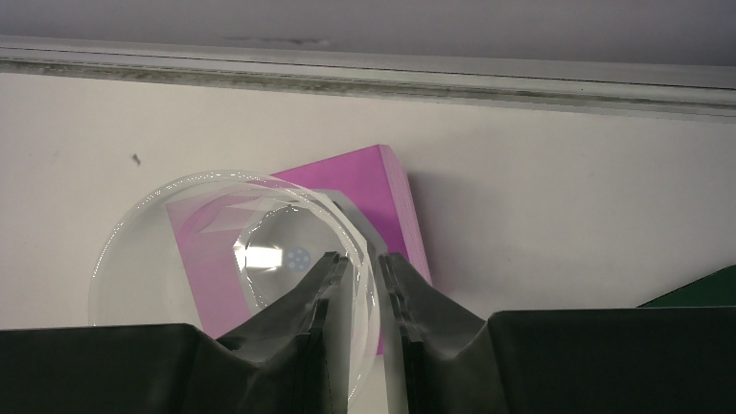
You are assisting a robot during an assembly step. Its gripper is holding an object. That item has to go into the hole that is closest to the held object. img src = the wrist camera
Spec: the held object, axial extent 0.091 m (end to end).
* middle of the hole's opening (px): (308, 265)
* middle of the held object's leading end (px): (298, 258)
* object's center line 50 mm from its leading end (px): (269, 284)
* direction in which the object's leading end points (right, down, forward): [0.07, -0.08, 0.99]
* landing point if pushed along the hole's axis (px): (315, 246)
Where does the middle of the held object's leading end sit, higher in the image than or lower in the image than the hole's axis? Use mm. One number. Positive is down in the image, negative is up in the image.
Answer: -10.6
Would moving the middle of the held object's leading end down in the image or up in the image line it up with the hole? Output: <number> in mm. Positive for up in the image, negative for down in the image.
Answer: -10.6
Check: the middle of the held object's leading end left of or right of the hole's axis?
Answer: right
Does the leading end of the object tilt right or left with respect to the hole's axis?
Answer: left
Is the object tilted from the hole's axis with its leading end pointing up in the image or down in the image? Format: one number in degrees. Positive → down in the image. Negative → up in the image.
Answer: 2
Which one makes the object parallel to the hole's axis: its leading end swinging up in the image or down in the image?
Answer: up
